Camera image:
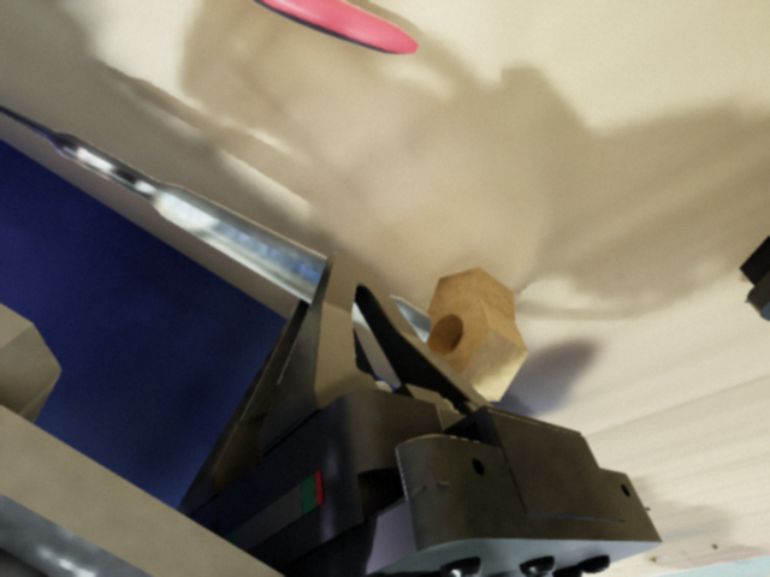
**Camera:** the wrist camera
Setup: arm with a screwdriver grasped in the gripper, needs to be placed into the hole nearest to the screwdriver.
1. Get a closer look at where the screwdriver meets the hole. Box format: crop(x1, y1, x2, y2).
crop(240, 210, 540, 510)
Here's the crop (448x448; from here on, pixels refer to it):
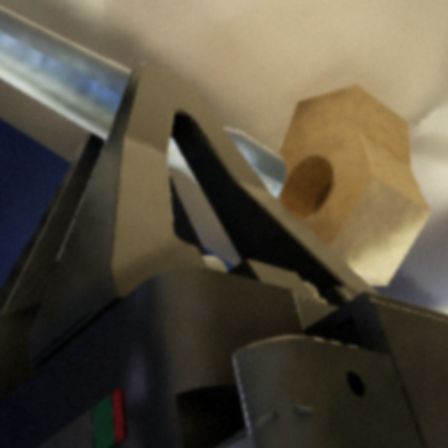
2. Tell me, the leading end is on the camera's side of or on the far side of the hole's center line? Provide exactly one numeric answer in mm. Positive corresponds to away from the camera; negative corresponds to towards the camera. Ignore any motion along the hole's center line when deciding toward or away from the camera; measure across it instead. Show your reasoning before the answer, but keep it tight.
Leading end at (264, 185), hole at (307, 186)
Gap along the axis ≈ 19.6 mm
Pushed straight in, it lands at (315, 214)
Its miss has a component of 21.1 px towards the camera
Scale that way ≈ 2.4 px/mm
Offset = 21.1 / 2.4 = 8.8 mm
Answer: -8.8
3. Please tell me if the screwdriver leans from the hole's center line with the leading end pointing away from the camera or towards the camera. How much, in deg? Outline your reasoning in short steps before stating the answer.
Leading end at (264, 185)
50 mm back along its center line: (95, 93)
If it were straight, that would be at (103, 94)
The difference has a component of 8.8 px away from the camera
At about 1.62 px/mm, that's 8.8 / 1.62 = 5.4 mm
Its rear end leans asin(5.4 / 50) = 6° that way, so its leading end points towards the camera
Answer: Towards, 6 degrees
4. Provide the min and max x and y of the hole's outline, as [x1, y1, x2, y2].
[282, 154, 333, 218]
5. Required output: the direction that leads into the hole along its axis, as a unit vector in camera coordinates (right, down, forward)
[0.74, 0.45, 0.50]
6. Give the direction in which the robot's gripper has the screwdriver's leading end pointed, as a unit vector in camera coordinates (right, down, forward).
[0.79, 0.46, 0.41]
